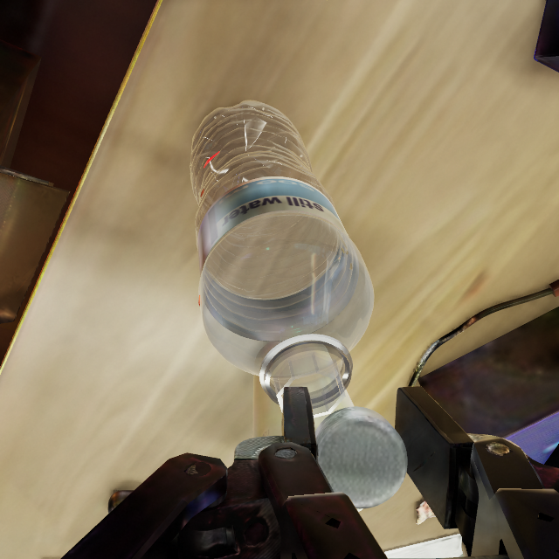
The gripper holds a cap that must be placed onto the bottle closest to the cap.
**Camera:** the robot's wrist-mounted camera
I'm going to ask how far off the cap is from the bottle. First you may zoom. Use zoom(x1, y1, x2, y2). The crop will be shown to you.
zoom(230, 320, 430, 520)
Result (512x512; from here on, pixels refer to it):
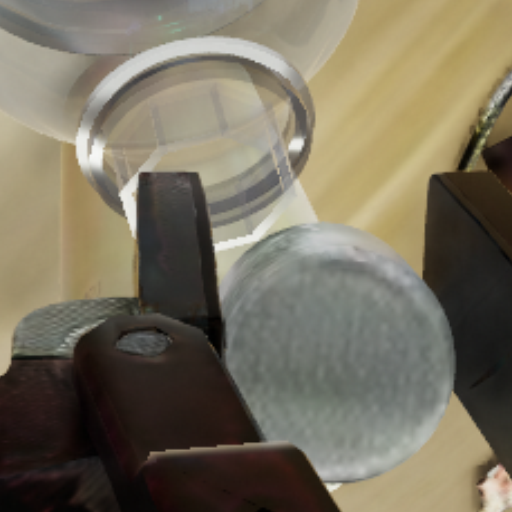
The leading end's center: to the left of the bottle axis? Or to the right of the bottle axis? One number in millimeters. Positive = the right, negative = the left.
7.8
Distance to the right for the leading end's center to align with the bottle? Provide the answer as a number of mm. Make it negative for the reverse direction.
-7.8
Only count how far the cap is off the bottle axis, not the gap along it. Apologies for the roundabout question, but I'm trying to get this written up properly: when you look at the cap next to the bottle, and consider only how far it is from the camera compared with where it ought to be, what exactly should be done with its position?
Move it closer to the camera
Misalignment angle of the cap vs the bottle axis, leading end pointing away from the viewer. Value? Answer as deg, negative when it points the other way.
29
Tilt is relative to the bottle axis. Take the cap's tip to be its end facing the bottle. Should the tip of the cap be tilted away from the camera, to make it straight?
No
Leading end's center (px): (319, 334)
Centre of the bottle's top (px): (209, 195)
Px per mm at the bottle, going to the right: 8.6
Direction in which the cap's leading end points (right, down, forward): [-0.08, -0.11, 0.99]
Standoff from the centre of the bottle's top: 14.8 mm
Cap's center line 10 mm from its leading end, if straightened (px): (342, 411)
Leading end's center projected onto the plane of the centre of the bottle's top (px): (289, 235)
